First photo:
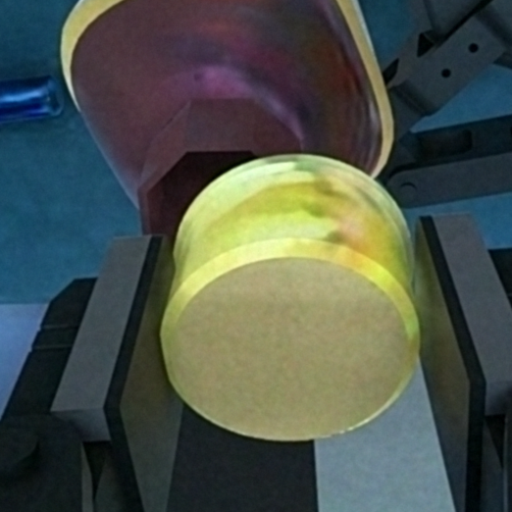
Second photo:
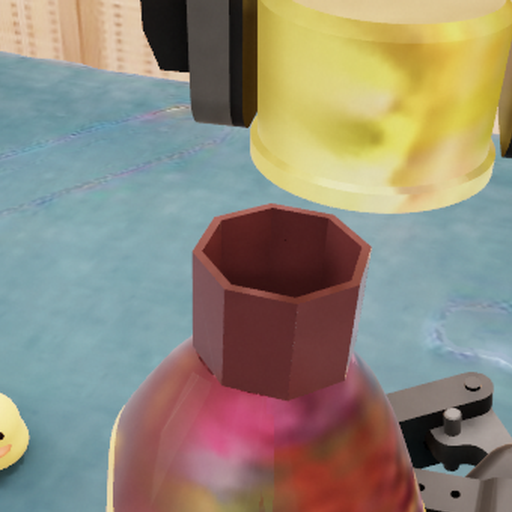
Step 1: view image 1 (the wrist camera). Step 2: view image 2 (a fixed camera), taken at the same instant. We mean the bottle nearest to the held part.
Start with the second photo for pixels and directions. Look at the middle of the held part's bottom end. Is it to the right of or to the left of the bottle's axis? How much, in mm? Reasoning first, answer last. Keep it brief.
Leading end at (369, 156), bottle at (283, 248)
Gap along the axis ≈ 16.5 mm
Pushed straight on, it lands at (354, 255)
Its miss has a component of 71.5 px to the right
Scale that way ≈ 6.55 px/mm
Offset = 71.5 / 6.55 = 10.9 mm
So: Right, 10.9 mm

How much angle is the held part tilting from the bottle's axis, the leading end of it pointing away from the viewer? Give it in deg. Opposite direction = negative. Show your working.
Leading end at (369, 156)
20 mm back along its center line: (387, 7)
If it were straight, that would be at (391, 7)
The difference has a component of 0.6 px toward the viewer
At about 2.38 px/mm, that's 0.6 / 2.38 = 0.3 mm
Its tail end leans asin(0.3 / 20) = 1° that way, so its leading end points away from the viewer
So: 1
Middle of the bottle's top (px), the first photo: (223, 219)
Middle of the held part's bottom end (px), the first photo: (293, 259)
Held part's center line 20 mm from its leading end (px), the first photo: (294, 342)
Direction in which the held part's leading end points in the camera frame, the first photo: [-0.01, -0.55, 0.84]
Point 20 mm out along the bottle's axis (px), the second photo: (292, 126)
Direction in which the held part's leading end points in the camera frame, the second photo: [-0.02, 0.78, 0.63]
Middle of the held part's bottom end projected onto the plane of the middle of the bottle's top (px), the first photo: (291, 208)

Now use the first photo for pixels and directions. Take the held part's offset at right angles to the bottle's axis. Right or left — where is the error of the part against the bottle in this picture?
Right
